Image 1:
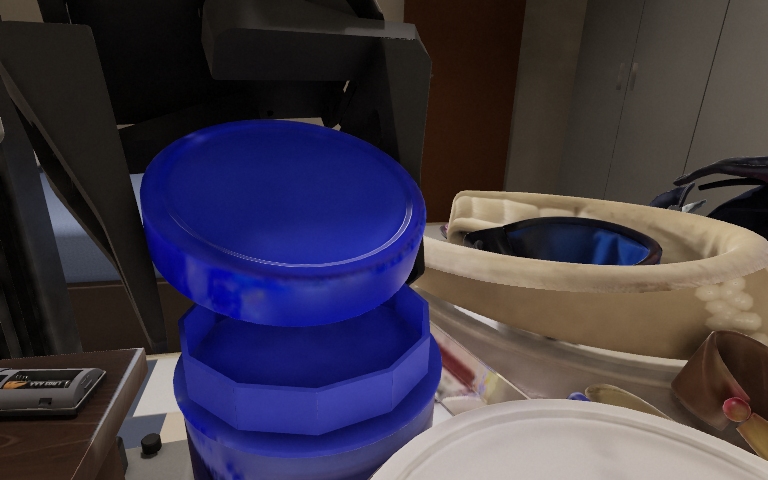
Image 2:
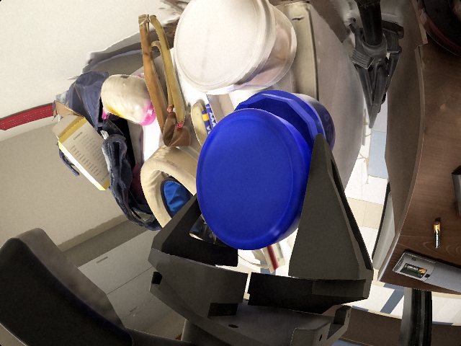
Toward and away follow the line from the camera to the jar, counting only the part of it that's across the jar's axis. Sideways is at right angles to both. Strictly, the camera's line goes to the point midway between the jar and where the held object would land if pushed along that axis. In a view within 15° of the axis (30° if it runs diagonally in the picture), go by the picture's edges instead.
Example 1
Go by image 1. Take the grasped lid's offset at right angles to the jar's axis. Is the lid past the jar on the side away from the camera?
Yes

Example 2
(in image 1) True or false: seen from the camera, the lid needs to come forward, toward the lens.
True

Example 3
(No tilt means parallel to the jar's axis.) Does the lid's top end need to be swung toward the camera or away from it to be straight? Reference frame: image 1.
The top end needs to be swung away from the camera.

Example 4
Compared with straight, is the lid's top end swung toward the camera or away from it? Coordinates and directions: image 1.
The top end is swung toward the camera.

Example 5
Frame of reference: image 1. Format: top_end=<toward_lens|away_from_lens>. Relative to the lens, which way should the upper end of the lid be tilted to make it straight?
top_end=away_from_lens

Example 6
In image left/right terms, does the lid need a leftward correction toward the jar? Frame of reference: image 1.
No

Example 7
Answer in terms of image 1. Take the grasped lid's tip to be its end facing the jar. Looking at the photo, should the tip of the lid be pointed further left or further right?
It should be pointed further right.

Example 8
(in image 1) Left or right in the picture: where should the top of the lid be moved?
Left

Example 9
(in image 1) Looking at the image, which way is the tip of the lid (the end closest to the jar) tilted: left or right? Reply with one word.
left
